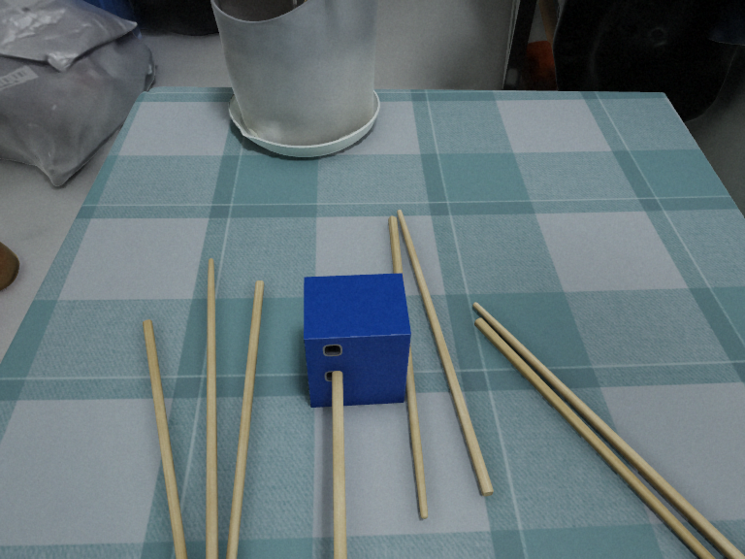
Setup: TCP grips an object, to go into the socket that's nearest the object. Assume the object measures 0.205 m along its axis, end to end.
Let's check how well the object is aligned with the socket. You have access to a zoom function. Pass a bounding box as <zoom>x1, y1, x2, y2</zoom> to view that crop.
<zoom>290, 330, 390, 430</zoom>
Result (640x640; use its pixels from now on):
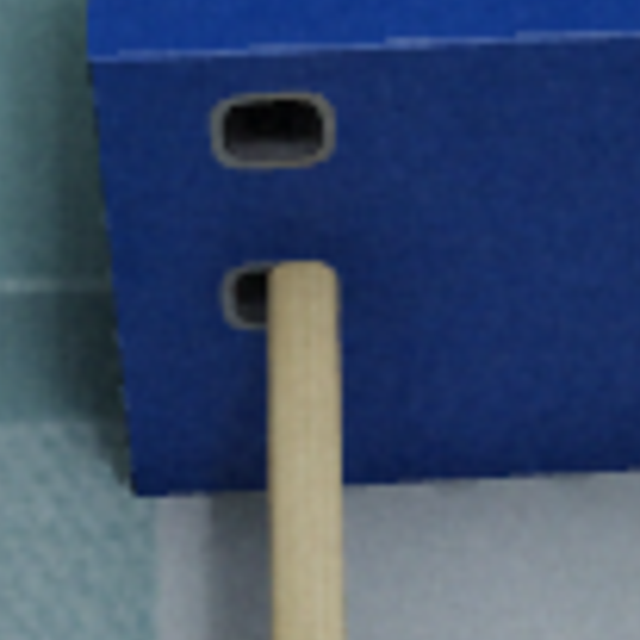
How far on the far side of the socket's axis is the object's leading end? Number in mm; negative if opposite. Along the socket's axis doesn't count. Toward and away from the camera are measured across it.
-5.1
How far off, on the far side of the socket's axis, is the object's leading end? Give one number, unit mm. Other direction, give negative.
-5.1
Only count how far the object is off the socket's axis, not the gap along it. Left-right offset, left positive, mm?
-1.6 mm
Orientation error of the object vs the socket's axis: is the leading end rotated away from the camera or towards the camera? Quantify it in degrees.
7° away
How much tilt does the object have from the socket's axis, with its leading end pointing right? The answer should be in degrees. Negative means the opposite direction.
1
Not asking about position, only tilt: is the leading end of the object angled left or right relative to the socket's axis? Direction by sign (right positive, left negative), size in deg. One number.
1
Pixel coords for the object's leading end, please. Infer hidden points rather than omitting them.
(302, 282)
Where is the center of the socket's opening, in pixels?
(280, 296)
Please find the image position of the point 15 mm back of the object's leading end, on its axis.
(305, 441)
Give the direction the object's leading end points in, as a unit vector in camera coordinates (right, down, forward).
[-0.06, -0.64, 0.77]
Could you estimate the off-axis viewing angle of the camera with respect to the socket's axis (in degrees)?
55
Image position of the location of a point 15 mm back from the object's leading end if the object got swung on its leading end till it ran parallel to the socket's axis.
(309, 455)
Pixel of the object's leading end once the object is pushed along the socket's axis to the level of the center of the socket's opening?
(301, 256)
